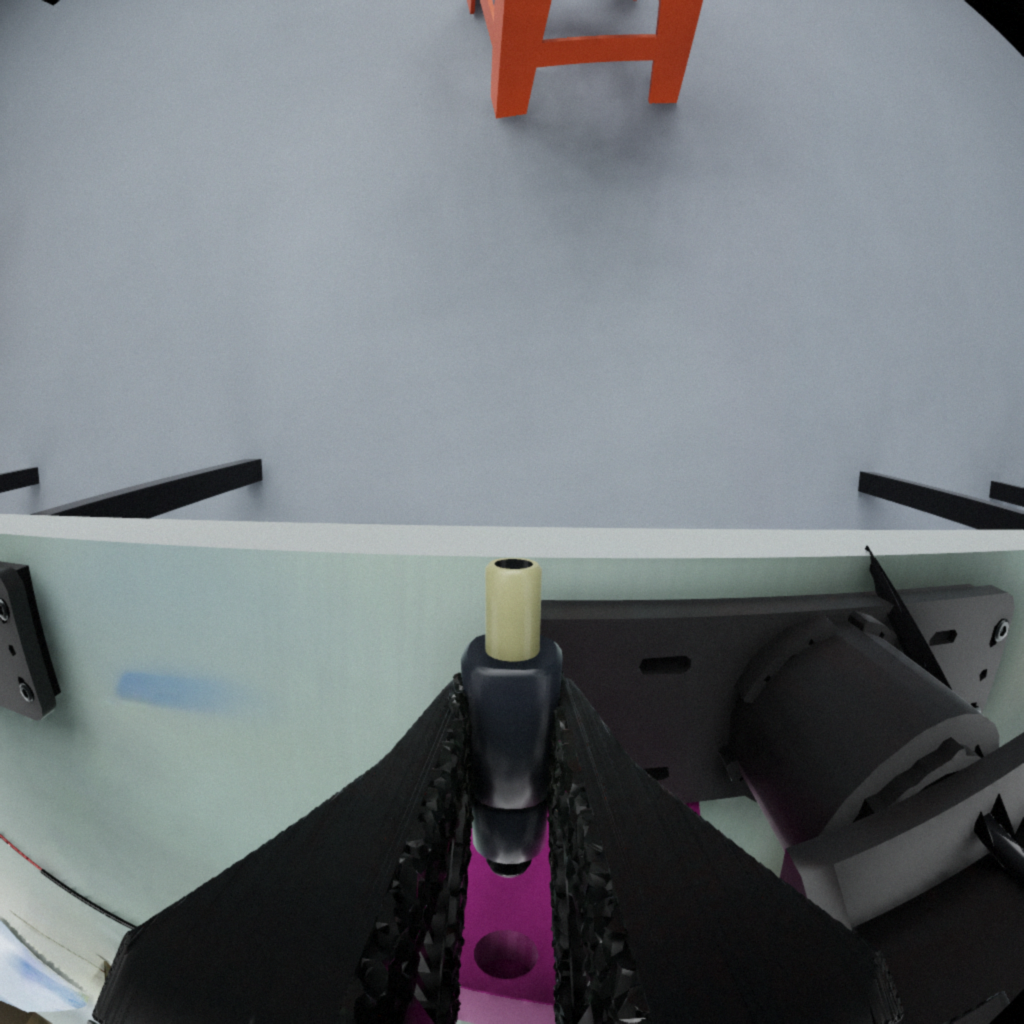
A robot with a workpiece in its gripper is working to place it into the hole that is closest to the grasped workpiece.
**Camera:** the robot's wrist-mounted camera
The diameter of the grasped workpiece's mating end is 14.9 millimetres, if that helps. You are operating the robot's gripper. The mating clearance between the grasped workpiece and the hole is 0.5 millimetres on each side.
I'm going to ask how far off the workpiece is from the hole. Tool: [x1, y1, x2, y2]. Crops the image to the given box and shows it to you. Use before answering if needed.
[260, 580, 690, 1010]
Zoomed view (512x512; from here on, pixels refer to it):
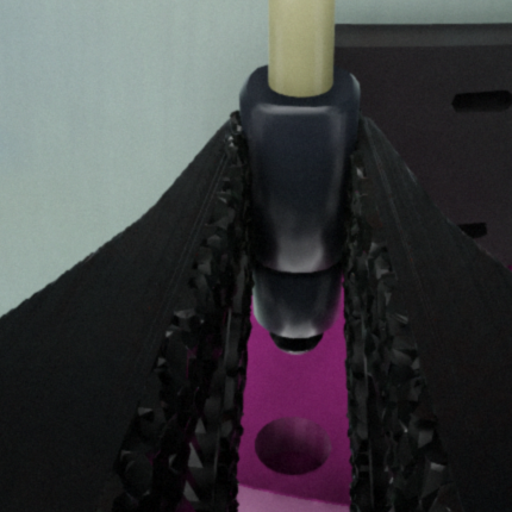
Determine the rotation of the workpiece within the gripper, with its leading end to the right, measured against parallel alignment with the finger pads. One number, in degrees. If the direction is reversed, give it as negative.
0
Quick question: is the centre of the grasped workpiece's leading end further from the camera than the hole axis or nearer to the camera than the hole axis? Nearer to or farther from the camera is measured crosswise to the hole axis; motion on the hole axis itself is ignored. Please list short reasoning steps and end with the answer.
Leading end at x=296, y=339, hole at x=293, y=445
Gap along the axis ≈ 35.0 mm
Pushed straight in, it lands at x=292, y=434
Its miss has a component of 11.0 px further from the camera
Scale that way ≈ 3.64 px/mm
Offset = 11.0 / 3.64 = 3.0 mm
Answer: Further
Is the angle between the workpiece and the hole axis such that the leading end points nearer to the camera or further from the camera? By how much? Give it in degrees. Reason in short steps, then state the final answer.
If it were straight, the workpiece would be seen about 40° from end-on
It's seen about 42° from end-on
Its back end leans 42 - 40 = 2° further from the camera, so its leading end points nearer to the camera
Answer: 2° nearer
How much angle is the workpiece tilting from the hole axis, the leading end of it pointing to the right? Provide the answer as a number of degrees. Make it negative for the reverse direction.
1
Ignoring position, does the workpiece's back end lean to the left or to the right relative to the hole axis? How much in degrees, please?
1° left
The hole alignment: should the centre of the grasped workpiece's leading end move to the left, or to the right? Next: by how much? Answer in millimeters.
0.2 mm right
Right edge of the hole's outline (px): x=331, y=445
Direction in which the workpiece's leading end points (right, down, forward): [-0.01, 0.99, 0.17]
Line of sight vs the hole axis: 30°
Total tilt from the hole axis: 2°
